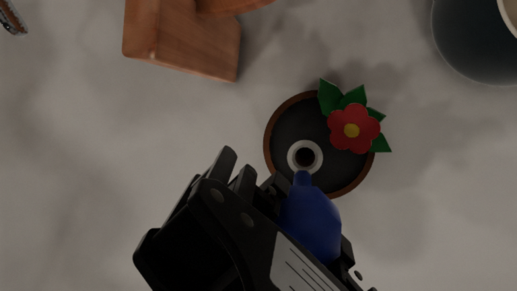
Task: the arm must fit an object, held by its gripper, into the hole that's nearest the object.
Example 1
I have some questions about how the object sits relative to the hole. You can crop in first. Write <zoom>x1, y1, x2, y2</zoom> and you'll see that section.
<zoom>260, 130, 360, 230</zoom>
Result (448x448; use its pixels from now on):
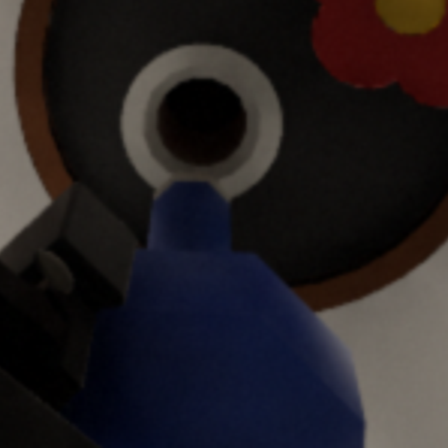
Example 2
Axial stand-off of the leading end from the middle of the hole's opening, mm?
Can't tell exactly when looking along the axis: probably 0 to 17 mm. A side view would help.
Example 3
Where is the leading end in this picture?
[191, 201]
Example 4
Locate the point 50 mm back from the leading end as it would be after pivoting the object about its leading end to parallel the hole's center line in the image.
[181, 288]
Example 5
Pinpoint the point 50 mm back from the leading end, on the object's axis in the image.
[184, 344]
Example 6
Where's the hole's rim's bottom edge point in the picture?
[200, 178]
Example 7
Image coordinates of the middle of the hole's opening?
[201, 124]
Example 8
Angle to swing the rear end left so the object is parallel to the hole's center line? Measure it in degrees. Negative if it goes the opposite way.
0
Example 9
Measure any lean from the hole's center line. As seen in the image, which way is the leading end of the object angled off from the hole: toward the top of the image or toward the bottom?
top
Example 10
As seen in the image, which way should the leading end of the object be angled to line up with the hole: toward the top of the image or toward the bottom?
bottom
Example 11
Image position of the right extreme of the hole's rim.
[256, 125]
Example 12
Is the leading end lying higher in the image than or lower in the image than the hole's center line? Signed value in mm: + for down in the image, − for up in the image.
9.6
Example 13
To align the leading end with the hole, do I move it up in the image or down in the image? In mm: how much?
up, 9.6 mm
